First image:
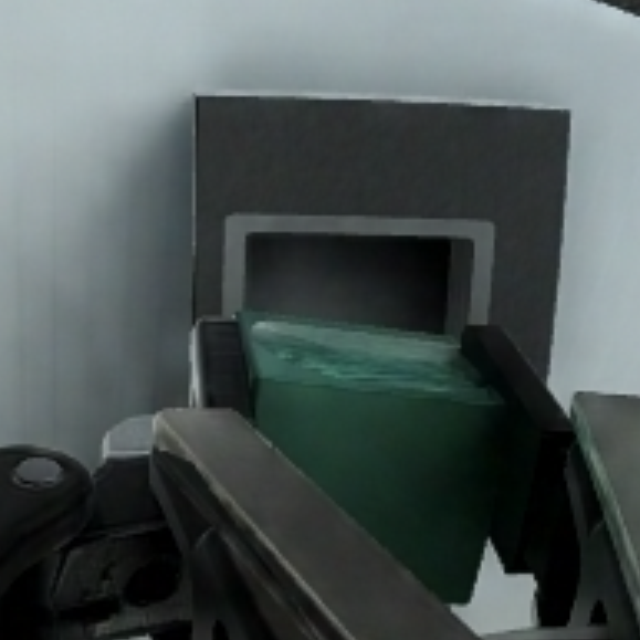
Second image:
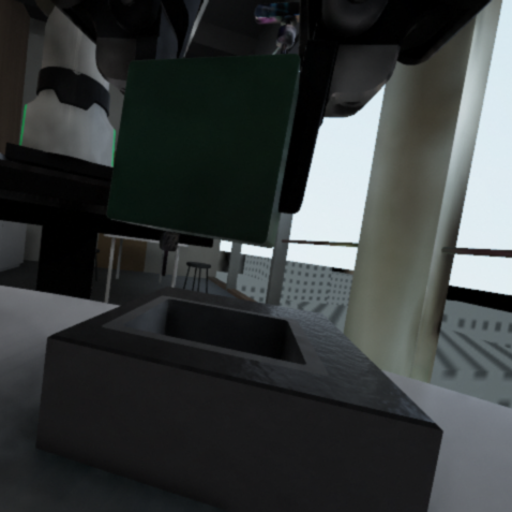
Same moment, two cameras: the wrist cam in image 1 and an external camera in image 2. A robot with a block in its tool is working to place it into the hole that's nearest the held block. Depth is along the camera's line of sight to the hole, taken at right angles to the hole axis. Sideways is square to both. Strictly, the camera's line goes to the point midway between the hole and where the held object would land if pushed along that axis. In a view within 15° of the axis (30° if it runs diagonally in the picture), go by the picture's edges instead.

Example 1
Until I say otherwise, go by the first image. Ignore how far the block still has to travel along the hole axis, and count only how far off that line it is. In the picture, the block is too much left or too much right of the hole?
Too much left
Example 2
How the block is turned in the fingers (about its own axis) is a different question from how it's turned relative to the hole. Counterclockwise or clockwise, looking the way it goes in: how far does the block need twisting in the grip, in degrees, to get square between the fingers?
counterclockwise, 6 degrees
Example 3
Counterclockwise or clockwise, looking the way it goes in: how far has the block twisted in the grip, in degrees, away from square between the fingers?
clockwise, 6 degrees
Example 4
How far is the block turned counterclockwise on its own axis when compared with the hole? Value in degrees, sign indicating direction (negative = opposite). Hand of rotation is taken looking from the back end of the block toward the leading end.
-7
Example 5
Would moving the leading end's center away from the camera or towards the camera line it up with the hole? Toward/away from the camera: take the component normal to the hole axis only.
Towards
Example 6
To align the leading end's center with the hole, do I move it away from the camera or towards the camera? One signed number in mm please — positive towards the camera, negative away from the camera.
+2.9
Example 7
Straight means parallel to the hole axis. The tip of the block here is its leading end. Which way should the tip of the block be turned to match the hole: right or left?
Right
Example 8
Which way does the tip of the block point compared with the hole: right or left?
Left
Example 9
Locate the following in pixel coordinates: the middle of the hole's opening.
(357,332)
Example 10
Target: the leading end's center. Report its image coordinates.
(330,411)
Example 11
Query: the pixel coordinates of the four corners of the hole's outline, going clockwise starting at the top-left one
(245,231), (475,237), (458,426), (239,423)
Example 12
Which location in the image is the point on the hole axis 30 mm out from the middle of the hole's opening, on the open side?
(384,382)
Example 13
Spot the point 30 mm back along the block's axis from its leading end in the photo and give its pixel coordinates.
(363,482)
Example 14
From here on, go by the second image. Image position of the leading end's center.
(199,235)
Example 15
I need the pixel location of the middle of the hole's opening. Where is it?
(218,322)
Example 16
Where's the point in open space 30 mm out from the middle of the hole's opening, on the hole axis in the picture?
(233,219)
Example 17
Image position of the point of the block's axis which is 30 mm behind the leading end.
(219,120)
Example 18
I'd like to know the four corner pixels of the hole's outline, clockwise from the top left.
(121,325), (169,298), (287,320), (307,365)
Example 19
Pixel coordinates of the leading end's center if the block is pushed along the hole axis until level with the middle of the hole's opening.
(187,324)
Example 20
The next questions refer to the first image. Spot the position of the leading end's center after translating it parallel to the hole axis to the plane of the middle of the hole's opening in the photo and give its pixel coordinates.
(314,368)
